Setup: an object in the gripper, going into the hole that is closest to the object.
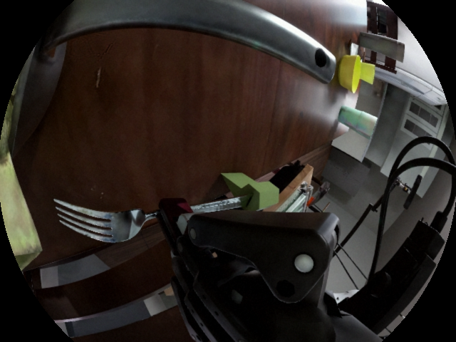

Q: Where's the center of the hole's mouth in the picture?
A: (248, 199)
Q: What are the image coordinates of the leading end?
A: (248, 199)
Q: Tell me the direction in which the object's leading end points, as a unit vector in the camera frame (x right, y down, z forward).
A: [0.67, 0.02, 0.74]
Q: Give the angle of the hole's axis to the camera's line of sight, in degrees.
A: 41 deg
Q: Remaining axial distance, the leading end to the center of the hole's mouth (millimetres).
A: 1.2 mm
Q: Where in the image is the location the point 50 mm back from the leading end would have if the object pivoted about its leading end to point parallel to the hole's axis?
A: (215, 205)
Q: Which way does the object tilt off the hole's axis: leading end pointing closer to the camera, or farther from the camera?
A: Farther
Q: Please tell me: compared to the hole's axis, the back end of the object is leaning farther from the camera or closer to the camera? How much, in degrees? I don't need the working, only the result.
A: Closer, 5 deg
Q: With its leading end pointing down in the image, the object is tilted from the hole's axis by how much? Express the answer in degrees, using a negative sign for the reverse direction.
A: 0
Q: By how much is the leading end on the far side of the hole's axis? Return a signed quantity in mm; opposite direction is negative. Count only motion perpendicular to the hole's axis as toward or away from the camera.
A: -1.5
